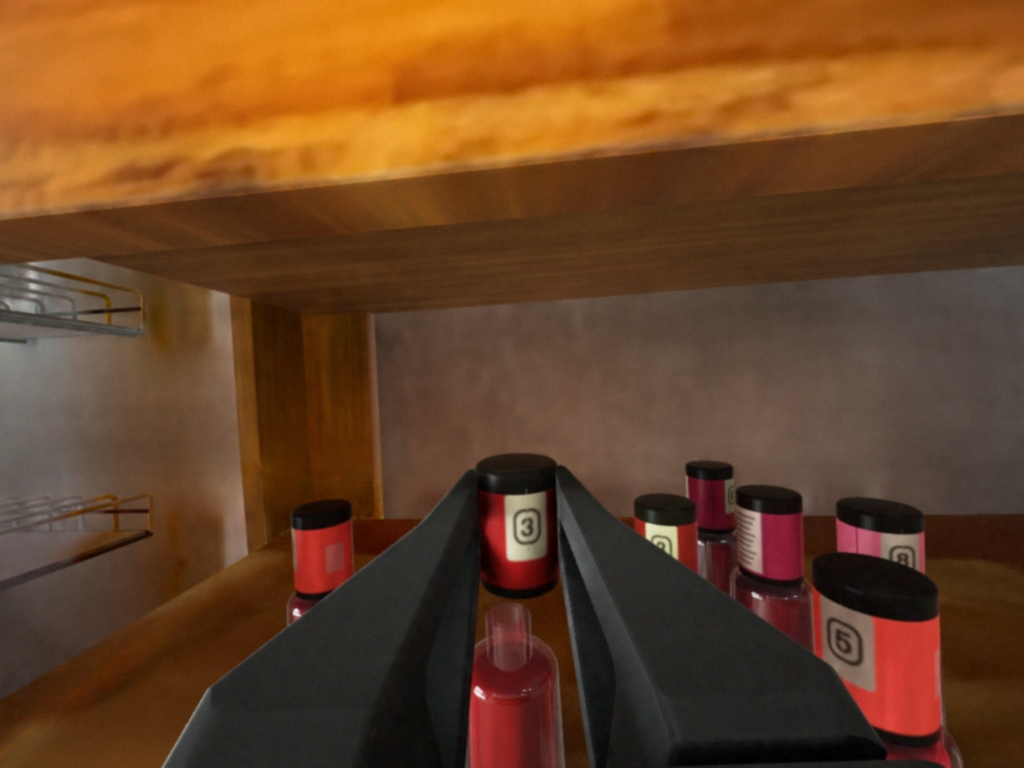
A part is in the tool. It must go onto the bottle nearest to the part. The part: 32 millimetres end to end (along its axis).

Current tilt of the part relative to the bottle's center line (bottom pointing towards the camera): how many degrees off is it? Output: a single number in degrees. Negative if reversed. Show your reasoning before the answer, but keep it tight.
Bottom at (520, 576)
30 mm back along its center line: (516, 468)
If it were straight, that would be at (515, 467)
The difference has a component of 1.2 px closer to the camera
At about 0.81 px/mm, that's 1.2 / 0.81 = 1.5 mm
Its tail end leans asin(1.5 / 30) = 3° that way, so its bottom points farther from the camera
Answer: -3
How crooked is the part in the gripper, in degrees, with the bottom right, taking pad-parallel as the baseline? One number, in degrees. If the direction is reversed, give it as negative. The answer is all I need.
-1
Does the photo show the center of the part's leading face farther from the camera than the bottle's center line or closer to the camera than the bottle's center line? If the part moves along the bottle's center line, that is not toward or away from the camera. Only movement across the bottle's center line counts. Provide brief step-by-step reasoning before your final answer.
Bottom at (520, 576), bottle at (508, 614)
Gap along the axis ≈ 14.4 mm
Pushed straight on, it lands at (522, 628)
Its miss has a component of 14.3 px closer to the camera
Scale that way ≈ 2.1 px/mm
Offset = 14.3 / 2.1 = 6.8 mm
Answer: Closer
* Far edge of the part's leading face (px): (518, 557)
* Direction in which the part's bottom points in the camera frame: [0.03, 1.00, 0.06]
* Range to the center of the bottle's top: 13.7 cm
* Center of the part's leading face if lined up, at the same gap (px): (505, 565)
